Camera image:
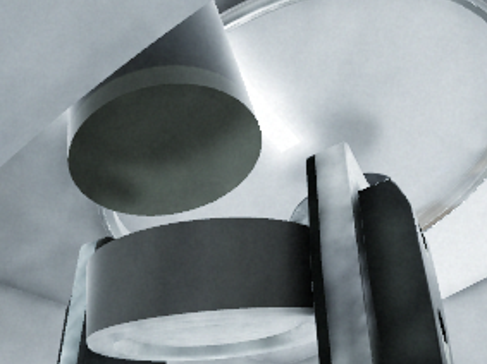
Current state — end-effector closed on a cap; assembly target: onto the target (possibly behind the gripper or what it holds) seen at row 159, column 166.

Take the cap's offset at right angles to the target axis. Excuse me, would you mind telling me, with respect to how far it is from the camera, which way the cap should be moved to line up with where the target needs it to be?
Farther from the camera
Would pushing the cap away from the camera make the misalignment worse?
No
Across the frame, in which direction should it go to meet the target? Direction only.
left
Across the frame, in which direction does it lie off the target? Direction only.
right
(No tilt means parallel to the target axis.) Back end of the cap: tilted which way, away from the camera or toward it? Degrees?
Away from the camera, 9°
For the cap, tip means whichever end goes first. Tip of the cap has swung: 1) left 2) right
2
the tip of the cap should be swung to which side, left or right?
left
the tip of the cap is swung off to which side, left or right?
right
